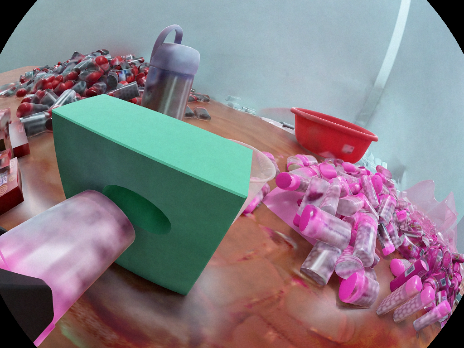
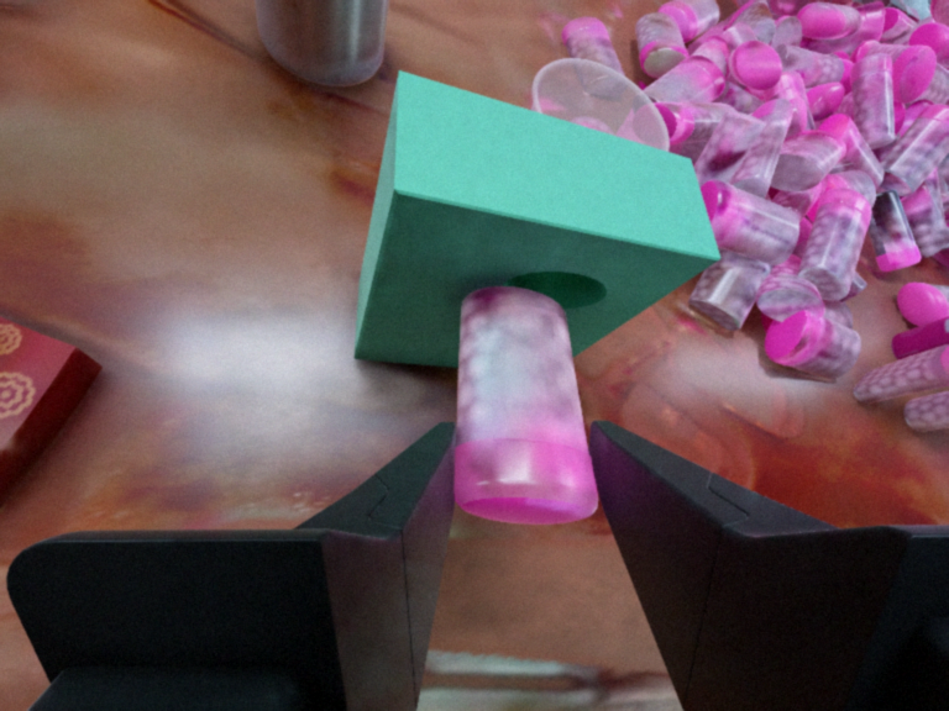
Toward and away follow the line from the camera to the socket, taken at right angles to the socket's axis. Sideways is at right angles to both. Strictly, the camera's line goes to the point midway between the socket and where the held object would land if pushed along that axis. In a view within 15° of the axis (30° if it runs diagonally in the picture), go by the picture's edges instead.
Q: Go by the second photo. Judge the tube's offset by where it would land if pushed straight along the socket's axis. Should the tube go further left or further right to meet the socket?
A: right
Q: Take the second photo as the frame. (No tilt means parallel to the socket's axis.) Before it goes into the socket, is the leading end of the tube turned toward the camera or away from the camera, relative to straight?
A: away
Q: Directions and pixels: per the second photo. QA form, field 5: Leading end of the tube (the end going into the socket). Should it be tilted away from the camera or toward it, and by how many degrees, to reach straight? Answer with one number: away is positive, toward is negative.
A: -13°
